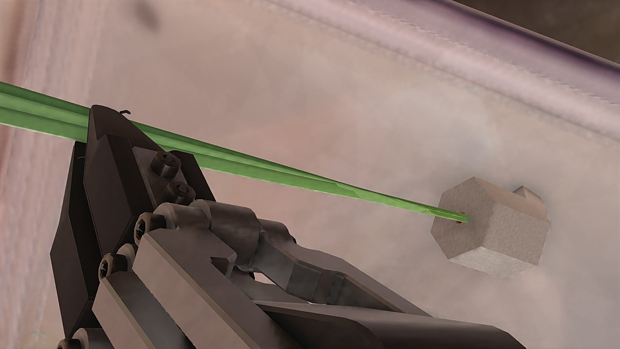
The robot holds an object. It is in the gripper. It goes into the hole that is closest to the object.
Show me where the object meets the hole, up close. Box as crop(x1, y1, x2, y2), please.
crop(430, 180, 530, 280)
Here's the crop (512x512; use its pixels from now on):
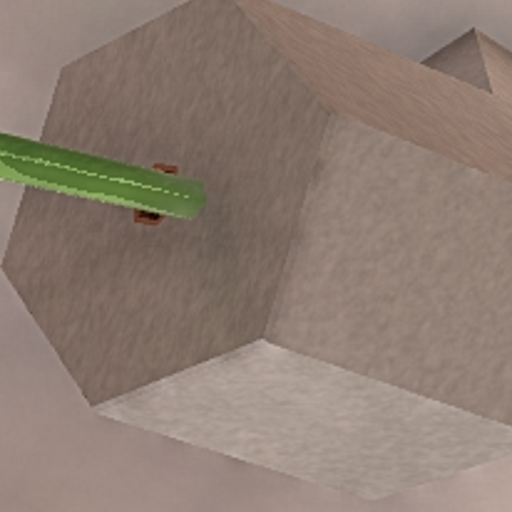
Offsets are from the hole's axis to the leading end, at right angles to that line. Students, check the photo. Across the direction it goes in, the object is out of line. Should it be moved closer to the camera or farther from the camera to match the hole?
Farther
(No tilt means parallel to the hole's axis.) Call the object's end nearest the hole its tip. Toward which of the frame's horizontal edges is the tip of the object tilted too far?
Toward the top edge
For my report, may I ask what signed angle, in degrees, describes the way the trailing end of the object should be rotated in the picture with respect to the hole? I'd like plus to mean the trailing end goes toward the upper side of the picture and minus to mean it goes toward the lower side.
+4°
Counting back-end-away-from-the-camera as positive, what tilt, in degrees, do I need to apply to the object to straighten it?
10 degrees
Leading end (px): (194, 200)
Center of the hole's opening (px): (156, 194)
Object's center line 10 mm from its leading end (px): (121, 182)
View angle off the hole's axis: 48°
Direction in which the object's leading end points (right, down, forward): [0.77, 0.20, 0.61]
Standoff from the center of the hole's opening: 1.8 mm
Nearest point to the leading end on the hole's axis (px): (141, 189)
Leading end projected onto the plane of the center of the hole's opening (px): (209, 206)
